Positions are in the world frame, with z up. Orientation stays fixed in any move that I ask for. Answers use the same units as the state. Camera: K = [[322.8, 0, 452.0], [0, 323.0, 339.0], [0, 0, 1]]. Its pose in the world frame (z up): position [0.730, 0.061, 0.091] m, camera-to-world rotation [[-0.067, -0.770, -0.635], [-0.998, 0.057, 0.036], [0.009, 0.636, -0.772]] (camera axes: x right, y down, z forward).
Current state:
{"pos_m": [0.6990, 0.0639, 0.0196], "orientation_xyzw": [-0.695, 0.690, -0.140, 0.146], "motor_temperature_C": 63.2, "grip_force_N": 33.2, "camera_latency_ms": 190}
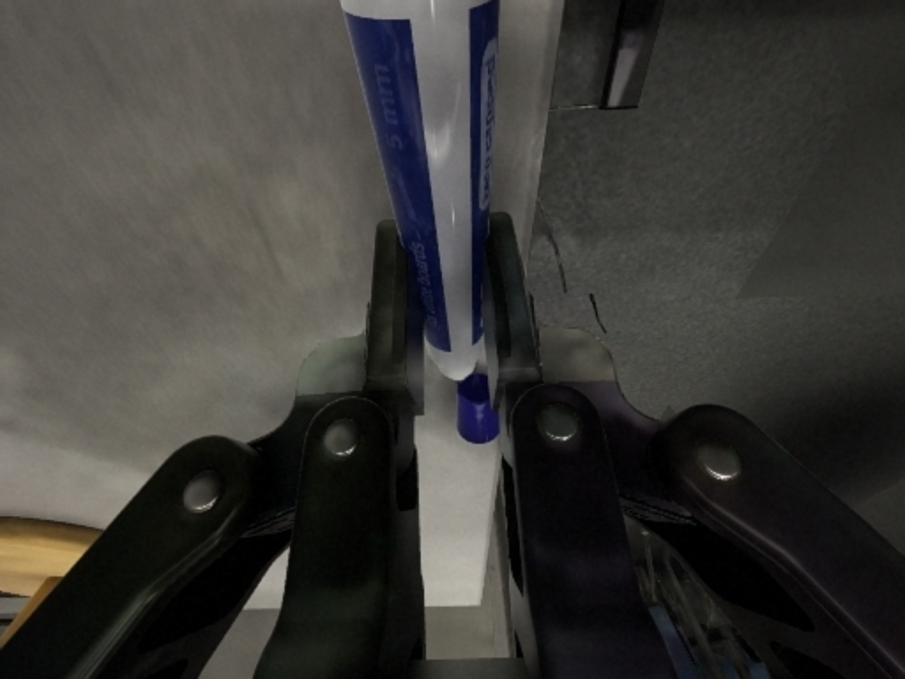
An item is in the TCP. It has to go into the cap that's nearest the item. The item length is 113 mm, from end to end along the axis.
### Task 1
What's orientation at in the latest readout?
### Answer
[-0.695, 0.690, -0.140, 0.146]
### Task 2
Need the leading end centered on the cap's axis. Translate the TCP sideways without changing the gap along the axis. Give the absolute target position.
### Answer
[0.6990, 0.0573, 0.0193]
